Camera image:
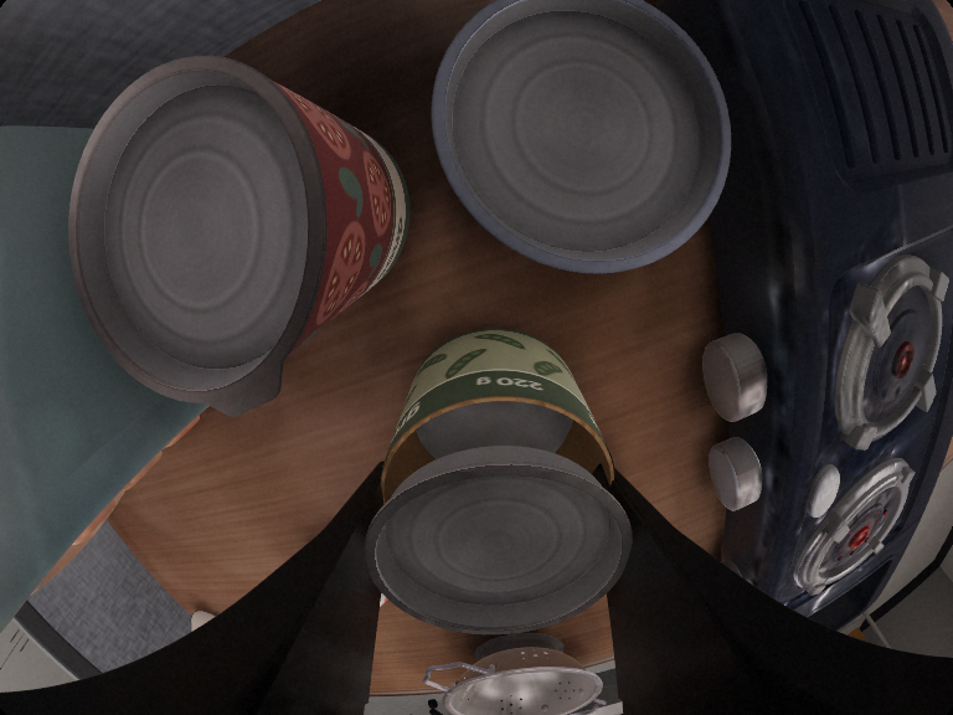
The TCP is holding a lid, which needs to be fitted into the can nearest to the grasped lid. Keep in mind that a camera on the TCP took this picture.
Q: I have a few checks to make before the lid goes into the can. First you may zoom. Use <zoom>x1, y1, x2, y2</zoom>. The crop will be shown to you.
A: <zoom>260, 315, 660, 715</zoom>
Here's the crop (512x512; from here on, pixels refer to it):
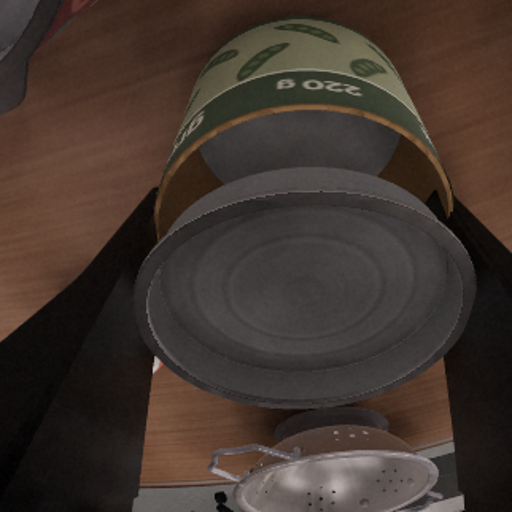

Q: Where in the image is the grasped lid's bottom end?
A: (304, 285)

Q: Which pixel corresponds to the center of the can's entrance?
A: (305, 239)

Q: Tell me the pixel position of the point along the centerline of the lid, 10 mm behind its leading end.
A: (306, 323)

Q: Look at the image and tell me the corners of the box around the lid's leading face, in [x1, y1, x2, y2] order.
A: [157, 165, 449, 366]

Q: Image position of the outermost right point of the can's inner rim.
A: (449, 224)

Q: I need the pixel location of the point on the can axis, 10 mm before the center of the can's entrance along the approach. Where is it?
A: (308, 273)

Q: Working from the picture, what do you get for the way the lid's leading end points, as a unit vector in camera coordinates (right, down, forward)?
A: [0.00, -0.37, 0.93]

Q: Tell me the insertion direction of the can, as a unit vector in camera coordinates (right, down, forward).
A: [0.00, -0.37, 0.93]

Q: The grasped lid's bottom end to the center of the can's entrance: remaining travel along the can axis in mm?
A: 8 mm

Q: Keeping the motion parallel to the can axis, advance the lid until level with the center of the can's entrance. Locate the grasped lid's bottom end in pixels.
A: (302, 257)

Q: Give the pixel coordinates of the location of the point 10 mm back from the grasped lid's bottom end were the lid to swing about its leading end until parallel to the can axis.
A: (307, 323)

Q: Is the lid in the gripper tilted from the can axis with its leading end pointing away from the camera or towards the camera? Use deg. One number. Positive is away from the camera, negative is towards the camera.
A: 0

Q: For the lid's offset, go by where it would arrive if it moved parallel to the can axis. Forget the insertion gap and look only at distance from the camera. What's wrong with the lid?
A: Too far from the camera.

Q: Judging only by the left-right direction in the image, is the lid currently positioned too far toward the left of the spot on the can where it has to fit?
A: Yes

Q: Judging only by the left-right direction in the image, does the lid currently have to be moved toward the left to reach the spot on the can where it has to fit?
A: No
